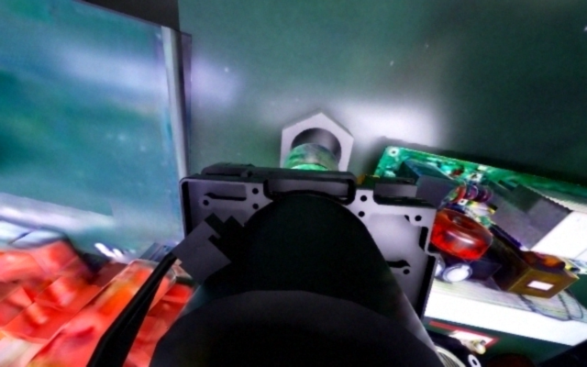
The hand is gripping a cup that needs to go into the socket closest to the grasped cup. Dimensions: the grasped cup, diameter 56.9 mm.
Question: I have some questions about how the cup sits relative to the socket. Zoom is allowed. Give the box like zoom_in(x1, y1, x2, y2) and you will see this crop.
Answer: zoom_in(250, 110, 380, 240)
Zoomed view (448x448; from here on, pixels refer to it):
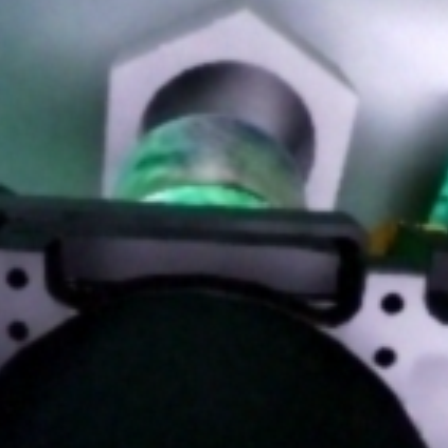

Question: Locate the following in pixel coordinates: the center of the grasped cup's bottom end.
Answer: (208, 204)

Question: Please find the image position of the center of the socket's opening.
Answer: (224, 151)

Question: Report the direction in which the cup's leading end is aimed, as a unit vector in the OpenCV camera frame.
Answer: [0.11, -0.48, 0.87]

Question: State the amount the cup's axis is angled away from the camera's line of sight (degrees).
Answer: 24.9

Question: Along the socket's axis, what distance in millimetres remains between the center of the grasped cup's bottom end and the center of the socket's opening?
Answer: Can't tell exactly at this size: probably 5 to 28 mm. A closer look would settle it.

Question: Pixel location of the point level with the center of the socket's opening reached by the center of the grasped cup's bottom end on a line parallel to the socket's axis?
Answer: (209, 174)

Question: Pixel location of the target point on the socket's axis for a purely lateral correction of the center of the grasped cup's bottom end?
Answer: (225, 180)

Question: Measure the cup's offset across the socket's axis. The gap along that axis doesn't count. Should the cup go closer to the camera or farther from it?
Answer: Closer
